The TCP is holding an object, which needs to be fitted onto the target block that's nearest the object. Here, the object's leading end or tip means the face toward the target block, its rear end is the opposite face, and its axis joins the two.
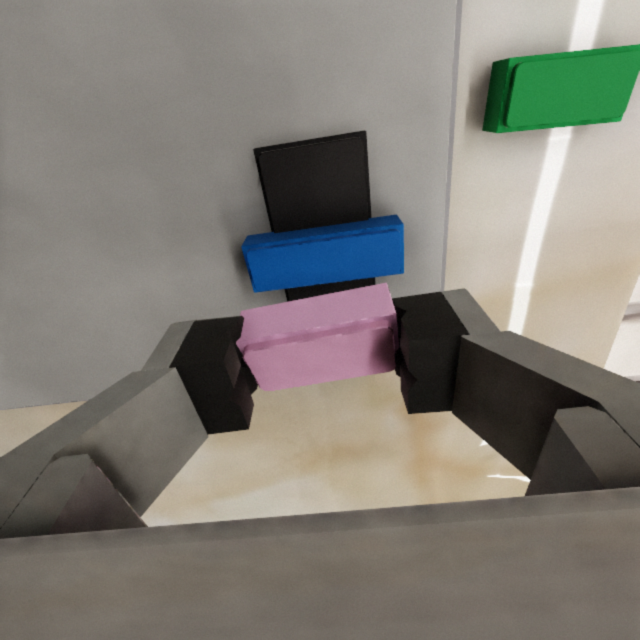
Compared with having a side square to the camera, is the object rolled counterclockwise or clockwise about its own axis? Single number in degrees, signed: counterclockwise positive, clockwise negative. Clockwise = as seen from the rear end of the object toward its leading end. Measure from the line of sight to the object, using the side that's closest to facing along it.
10
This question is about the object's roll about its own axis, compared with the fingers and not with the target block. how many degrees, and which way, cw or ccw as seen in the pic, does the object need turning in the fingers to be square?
5° cw
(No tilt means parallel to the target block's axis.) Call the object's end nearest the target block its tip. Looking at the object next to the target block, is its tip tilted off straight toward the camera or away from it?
Its tip is tilted off toward the camera.
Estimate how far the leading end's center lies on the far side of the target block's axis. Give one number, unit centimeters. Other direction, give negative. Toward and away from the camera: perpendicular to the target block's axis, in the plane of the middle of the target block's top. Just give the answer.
0.19
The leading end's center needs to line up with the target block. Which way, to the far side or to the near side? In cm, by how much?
0.19 cm to the near side
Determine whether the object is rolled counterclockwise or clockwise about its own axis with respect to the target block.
counterclockwise
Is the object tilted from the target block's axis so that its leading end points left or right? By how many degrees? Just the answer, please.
1° left
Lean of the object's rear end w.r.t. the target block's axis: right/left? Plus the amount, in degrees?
1° right
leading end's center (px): (319, 323)
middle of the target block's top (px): (324, 262)
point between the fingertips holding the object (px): (320, 329)
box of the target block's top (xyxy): [243, 229, 402, 293]
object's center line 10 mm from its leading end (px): (321, 356)
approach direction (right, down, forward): [-0.01, -0.54, 0.84]
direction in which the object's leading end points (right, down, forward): [-0.04, -0.67, 0.74]
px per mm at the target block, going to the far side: 3.1
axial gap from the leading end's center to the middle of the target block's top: 3.02 cm
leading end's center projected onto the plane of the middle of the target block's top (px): (319, 268)
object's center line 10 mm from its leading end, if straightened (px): (320, 350)
